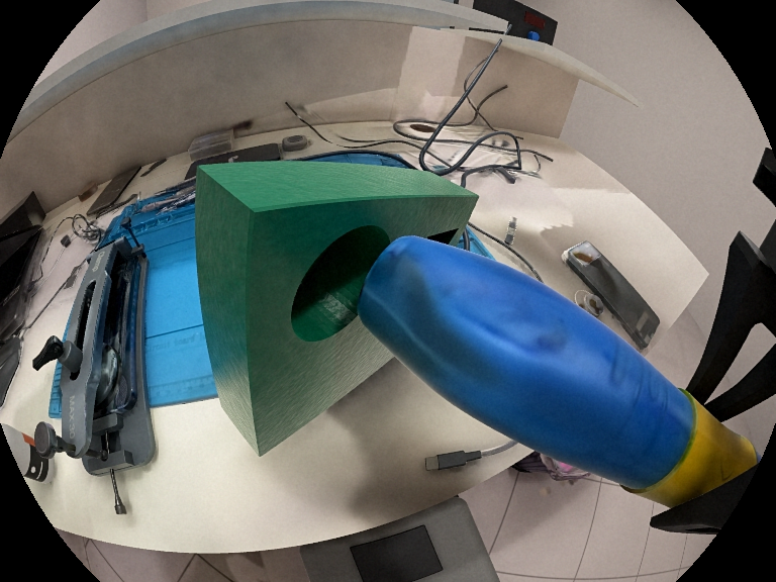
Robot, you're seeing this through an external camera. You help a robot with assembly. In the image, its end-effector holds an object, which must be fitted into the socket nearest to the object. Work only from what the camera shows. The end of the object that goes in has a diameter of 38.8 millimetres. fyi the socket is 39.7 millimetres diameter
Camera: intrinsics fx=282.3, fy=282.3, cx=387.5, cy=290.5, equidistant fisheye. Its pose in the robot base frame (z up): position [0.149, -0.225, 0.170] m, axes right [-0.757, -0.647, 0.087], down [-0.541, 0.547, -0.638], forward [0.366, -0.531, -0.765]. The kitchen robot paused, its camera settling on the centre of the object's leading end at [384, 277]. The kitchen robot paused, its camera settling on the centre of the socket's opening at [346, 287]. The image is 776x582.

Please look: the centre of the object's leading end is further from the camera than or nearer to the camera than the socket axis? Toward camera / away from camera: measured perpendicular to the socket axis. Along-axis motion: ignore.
Further
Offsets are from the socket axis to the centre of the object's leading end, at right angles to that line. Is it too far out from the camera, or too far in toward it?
Too far out from the camera, 5 mm.
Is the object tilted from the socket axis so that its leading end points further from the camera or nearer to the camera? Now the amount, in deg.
3 degrees nearer
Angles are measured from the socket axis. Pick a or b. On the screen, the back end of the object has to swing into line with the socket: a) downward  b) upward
a
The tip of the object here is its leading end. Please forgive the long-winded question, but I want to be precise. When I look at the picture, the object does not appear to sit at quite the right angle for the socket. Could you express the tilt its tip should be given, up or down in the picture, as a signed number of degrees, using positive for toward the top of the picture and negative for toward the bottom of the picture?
+4°
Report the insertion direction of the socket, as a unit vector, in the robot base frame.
[1.00, 0.00, 0.00]
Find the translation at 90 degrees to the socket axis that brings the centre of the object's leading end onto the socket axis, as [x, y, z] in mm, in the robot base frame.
[0.0, 10.4, -0.6]
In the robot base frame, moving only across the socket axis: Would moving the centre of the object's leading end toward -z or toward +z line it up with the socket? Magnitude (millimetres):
1 mm -z
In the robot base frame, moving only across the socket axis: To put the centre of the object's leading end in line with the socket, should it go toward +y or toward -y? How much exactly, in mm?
10 mm +y
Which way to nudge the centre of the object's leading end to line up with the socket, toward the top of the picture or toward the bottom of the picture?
Down
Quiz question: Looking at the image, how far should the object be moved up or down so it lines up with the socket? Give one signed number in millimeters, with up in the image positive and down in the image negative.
-9 mm
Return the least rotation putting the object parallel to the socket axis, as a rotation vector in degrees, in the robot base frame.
[0, 0, -5]
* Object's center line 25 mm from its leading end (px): [457, 320]
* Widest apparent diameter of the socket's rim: 137 px
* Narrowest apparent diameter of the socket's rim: 68 px
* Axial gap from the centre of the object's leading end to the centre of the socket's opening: 6 mm
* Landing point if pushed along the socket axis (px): [370, 268]
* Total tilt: 5 degrees
